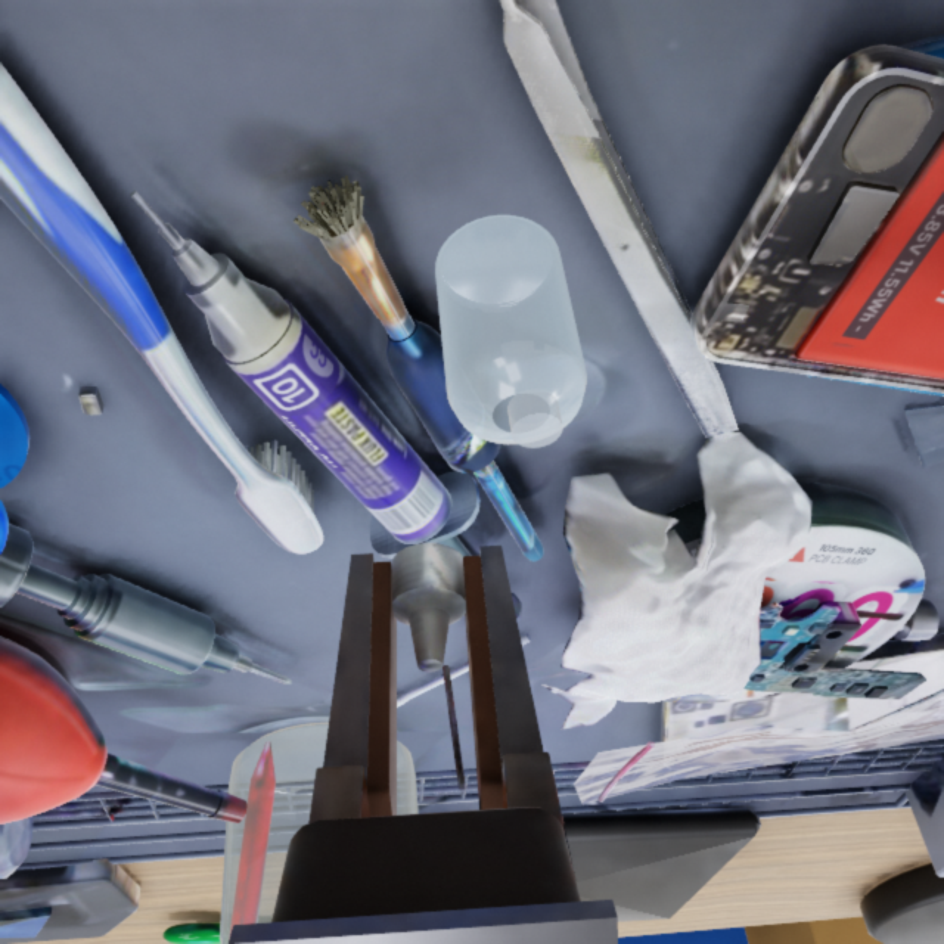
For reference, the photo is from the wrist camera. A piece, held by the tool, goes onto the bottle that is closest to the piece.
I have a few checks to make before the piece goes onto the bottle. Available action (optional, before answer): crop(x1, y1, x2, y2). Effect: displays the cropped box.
crop(300, 400, 720, 820)
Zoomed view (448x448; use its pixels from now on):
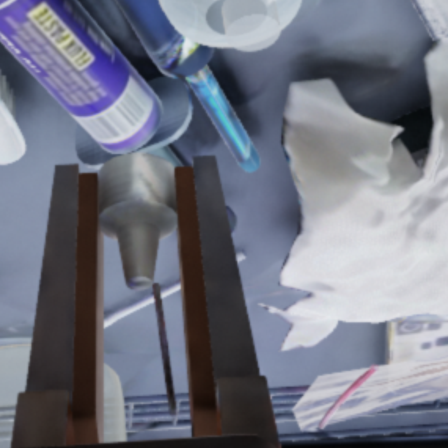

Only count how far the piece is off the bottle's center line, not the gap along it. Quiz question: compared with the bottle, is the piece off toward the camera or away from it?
Away from it

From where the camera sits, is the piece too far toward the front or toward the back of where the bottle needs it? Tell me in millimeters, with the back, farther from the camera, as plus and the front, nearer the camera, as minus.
+4.3 mm

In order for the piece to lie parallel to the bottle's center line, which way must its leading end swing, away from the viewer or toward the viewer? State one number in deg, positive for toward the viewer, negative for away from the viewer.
+1

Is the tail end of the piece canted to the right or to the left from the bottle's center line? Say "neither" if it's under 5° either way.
neither

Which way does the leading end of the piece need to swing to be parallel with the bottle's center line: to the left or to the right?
Left

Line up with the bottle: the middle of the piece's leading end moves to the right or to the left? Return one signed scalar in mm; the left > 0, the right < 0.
-22.6

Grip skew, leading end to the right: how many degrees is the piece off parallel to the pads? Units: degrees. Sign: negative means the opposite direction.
+1
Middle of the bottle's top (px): [253, 33]
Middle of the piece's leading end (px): [137, 176]
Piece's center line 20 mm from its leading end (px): [139, 284]
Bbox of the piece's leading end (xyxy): [97, 152, 176, 198]
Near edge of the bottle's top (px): [252, 14]
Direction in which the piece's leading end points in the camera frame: [-0.04, -0.76, 0.64]
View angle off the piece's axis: 55°
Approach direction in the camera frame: [-0.10, -0.76, 0.64]
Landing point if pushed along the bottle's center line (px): [128, 66]
